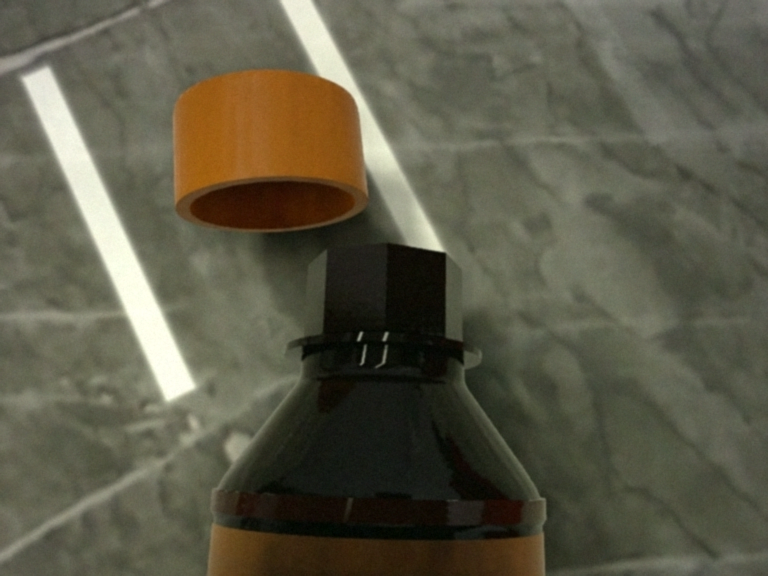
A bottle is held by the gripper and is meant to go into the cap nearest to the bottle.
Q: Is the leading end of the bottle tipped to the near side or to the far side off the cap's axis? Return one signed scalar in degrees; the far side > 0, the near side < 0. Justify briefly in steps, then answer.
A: If it were straight, the bottle would be seen about 79° from end-on
It's seen about 72° from end-on
Its back end leans 79 - 72 = 7° to the near side, so its leading end points to the far side
Final answer: 7
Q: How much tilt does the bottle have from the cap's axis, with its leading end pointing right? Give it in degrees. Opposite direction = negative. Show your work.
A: Leading end at (385,266)
30 mm back along its center line: (379,474)
If it were straight, that would be at (404,472)
The difference has a component of 27.0 px left
At about 7.14 px/mm, that's 27.0 / 7.14 = 3.8 mm
Its back end leans asin(3.8 / 30) = 7° that way, so its leading end points right
Final answer: 7
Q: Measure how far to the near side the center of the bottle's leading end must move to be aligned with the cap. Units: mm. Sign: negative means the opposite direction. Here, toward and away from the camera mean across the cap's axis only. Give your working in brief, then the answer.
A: Leading end at (385,266), cap at (274,207)
Gap along the axis ≈ 10.0 mm
Pushed straight in, it lands at (379,202)
Its miss has a component of 1.5 px to the far side
Scale that way ≈ 1.92 px/mm
Offset = 1.5 / 1.92 = 0.8 mm
Final answer: 0.8
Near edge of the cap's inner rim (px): (264,181)
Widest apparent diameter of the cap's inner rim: 166 px
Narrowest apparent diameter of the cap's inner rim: 48 px
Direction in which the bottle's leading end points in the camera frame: [0.03, -0.96, 0.27]
